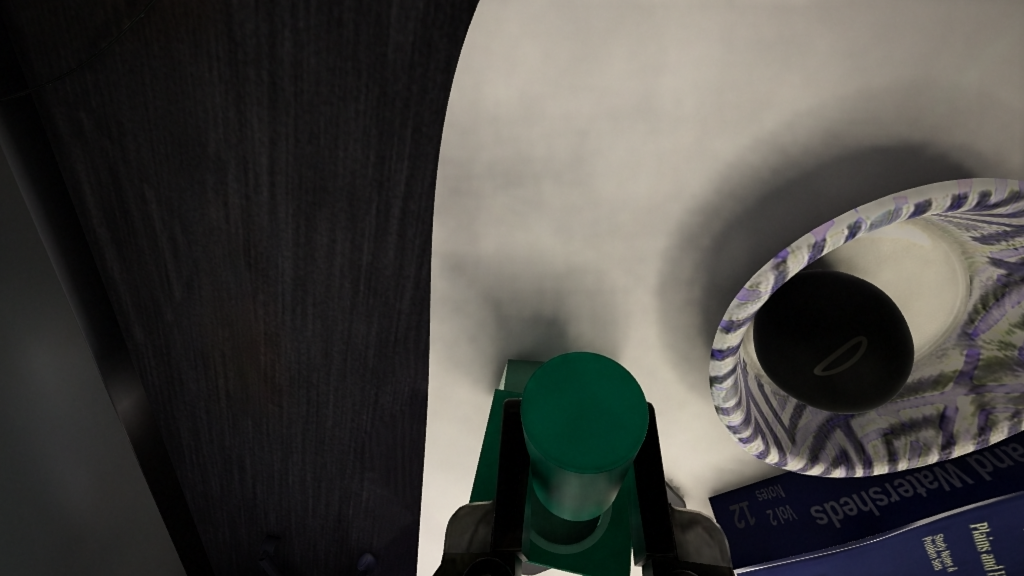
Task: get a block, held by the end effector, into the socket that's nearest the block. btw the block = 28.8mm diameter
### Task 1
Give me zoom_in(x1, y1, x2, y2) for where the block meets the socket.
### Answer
zoom_in(490, 356, 710, 576)
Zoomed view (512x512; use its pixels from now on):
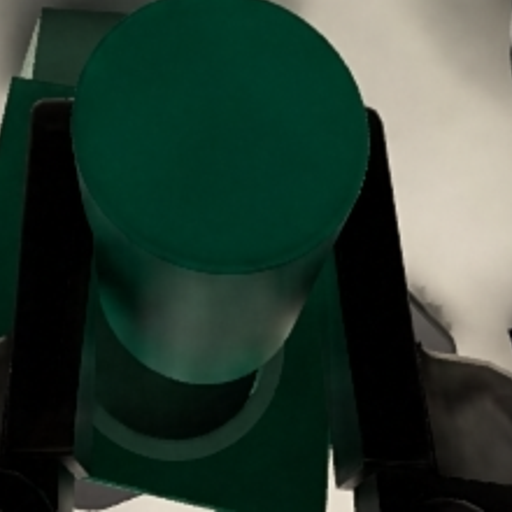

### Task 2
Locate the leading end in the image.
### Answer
(197, 272)

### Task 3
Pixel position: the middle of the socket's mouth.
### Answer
(168, 327)

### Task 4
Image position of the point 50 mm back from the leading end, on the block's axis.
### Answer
(214, 146)

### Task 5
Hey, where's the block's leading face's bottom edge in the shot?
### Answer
(205, 385)

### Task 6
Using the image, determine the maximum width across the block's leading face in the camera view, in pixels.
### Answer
217 px

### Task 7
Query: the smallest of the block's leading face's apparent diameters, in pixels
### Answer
200 px

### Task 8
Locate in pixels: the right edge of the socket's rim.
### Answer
(266, 326)

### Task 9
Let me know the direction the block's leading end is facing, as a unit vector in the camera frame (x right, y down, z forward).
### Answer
[0.08, 0.60, 0.80]

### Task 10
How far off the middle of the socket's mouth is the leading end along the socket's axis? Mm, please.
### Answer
Can't tell exactly from nearly end-on: probably 23 to 43 mm. A side view would settle it.

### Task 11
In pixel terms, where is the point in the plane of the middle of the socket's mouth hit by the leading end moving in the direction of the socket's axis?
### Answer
(192, 306)

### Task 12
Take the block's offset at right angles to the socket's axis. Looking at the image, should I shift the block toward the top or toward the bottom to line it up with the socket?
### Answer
Shift it toward the bottom of the image.

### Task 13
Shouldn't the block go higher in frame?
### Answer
No

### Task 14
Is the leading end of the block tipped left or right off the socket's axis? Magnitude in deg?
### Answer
left, 1 degree

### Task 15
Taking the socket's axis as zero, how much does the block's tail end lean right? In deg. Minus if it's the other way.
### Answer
1

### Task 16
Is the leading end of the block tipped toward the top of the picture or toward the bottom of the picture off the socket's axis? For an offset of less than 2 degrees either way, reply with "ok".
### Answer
down

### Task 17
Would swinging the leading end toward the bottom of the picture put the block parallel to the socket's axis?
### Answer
no

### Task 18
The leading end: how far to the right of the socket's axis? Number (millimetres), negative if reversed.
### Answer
4.2

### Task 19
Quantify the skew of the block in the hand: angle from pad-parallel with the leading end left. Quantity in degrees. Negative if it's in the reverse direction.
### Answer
0
